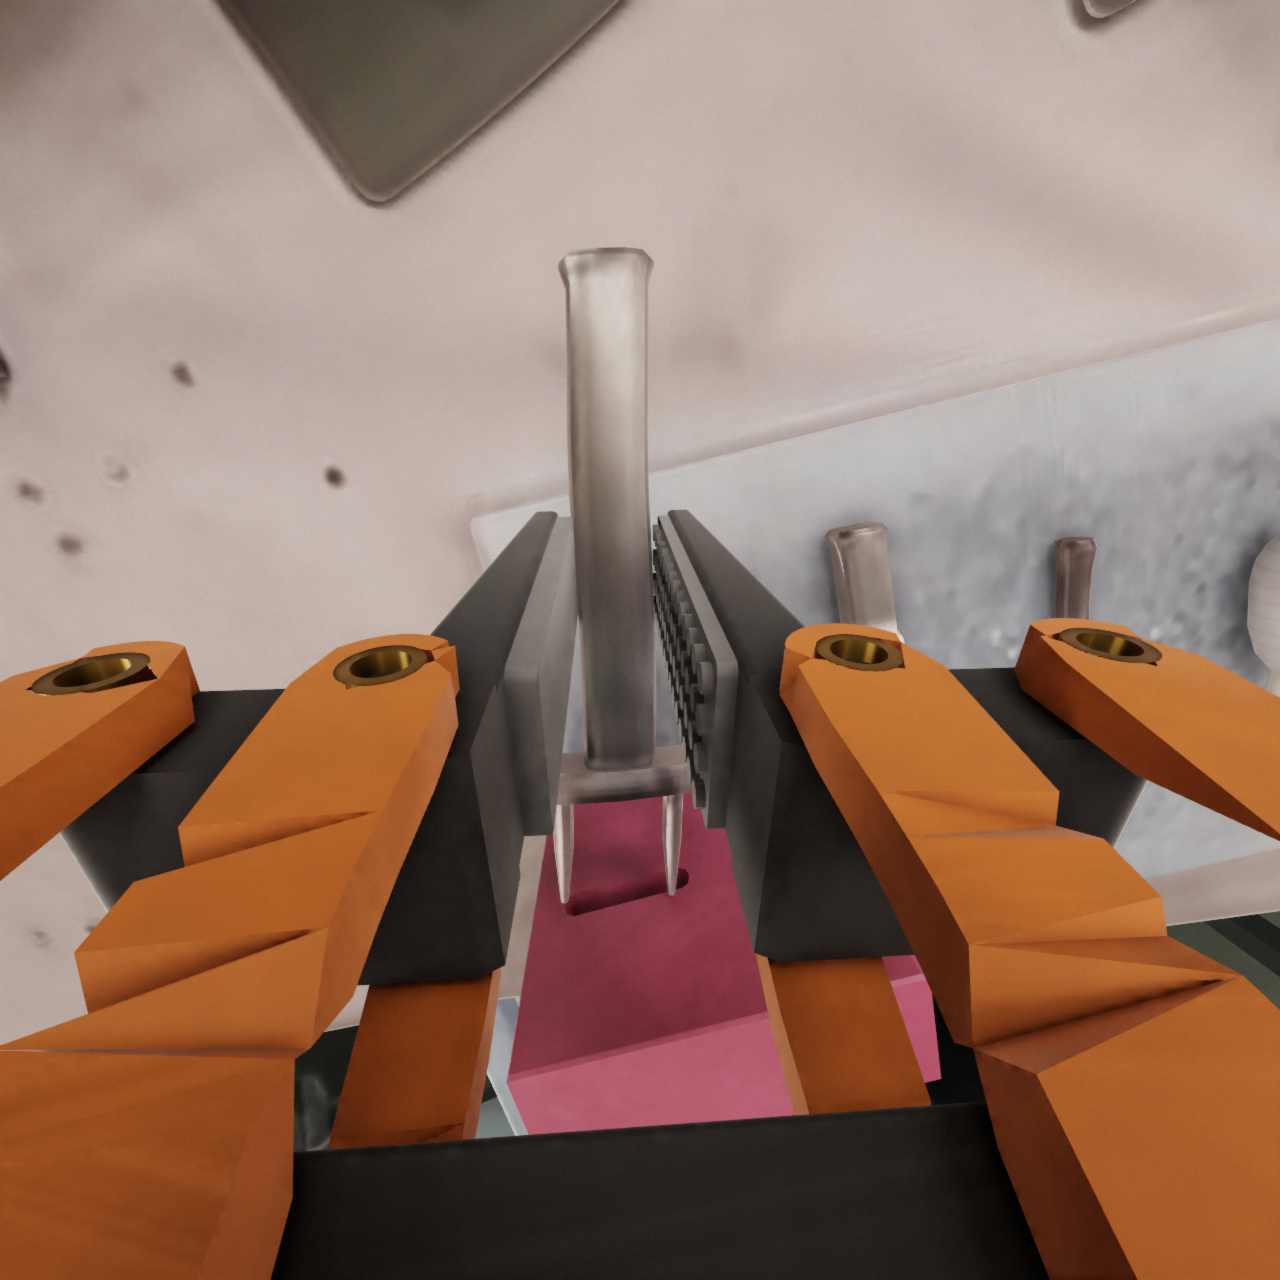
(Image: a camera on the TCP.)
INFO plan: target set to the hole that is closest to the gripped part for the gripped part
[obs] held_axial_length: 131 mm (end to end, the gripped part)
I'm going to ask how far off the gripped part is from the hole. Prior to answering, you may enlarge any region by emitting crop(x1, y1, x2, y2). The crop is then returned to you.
crop(280, 500, 930, 1150)
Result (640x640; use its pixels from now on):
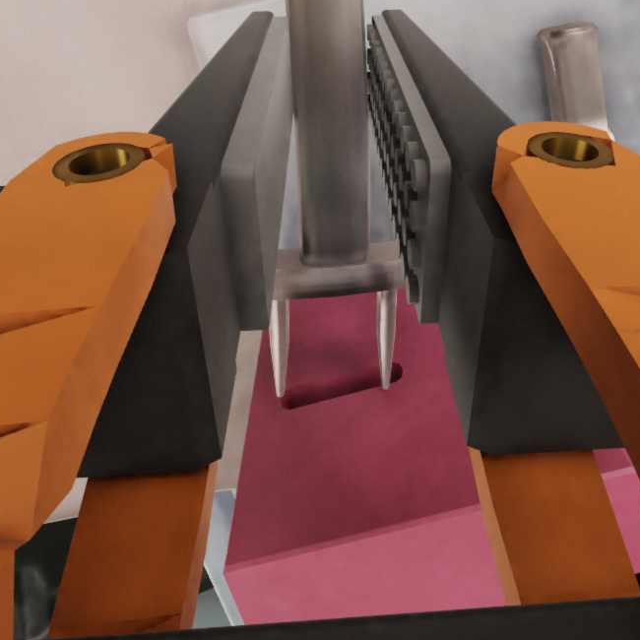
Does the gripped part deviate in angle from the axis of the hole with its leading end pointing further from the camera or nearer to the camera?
Nearer
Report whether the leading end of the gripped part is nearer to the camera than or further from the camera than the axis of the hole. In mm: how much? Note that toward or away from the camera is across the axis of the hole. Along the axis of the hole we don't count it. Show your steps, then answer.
Leading end at (333, 391), hole at (341, 385)
Gap along the axis ≈ 3.0 mm
Pushed straight in, it lands at (336, 401)
Its miss has a component of 13.4 px nearer to the camera
Scale that way ≈ 2.98 px/mm
Offset = 13.4 / 2.98 = 4.5 mm
=> Nearer, 4.5 mm
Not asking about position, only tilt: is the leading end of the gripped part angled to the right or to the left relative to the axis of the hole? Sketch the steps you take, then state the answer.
Leading end at (333, 391)
50 mm back along its center line: (326, 183)
If it were straight, that would be at (274, 197)
The difference has a component of 54.6 px to the right
At about 4.8 px/mm, that's 54.6 / 4.8 = 11.4 mm
Its rear end leans asin(11.4 / 50) = 13° that way, so its leading end points to the left
=> Left
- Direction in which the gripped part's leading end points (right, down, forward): [0.02, 0.98, 0.20]
